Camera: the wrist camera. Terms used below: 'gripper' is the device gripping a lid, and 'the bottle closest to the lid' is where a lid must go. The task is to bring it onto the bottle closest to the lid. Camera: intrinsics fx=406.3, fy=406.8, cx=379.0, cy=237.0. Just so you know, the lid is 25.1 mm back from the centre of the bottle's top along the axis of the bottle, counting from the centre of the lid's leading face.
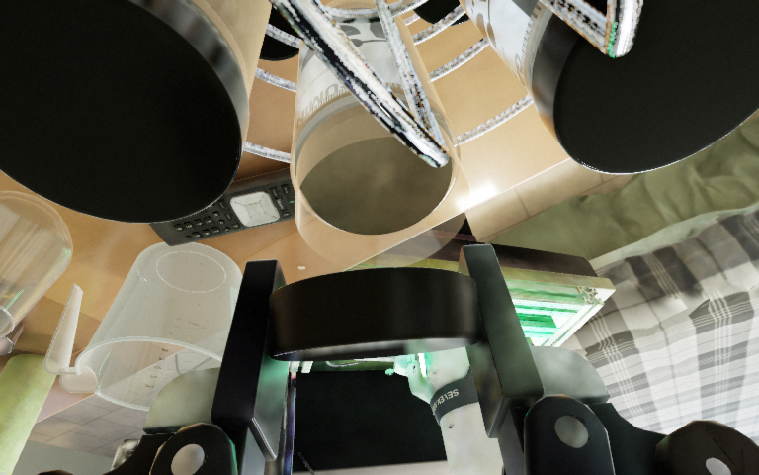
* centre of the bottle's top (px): (378, 181)
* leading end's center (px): (373, 294)
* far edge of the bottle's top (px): (384, 234)
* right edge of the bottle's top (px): (453, 171)
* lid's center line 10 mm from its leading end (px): (376, 340)
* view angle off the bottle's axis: 38°
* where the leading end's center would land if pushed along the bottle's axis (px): (364, 218)
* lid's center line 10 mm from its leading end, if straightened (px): (377, 334)
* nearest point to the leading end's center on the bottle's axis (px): (390, 258)
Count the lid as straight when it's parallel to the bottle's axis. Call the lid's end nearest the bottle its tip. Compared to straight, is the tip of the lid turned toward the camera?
Yes
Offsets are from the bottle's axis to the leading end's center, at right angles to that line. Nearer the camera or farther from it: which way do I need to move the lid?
Nearer the camera.
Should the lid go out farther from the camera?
No
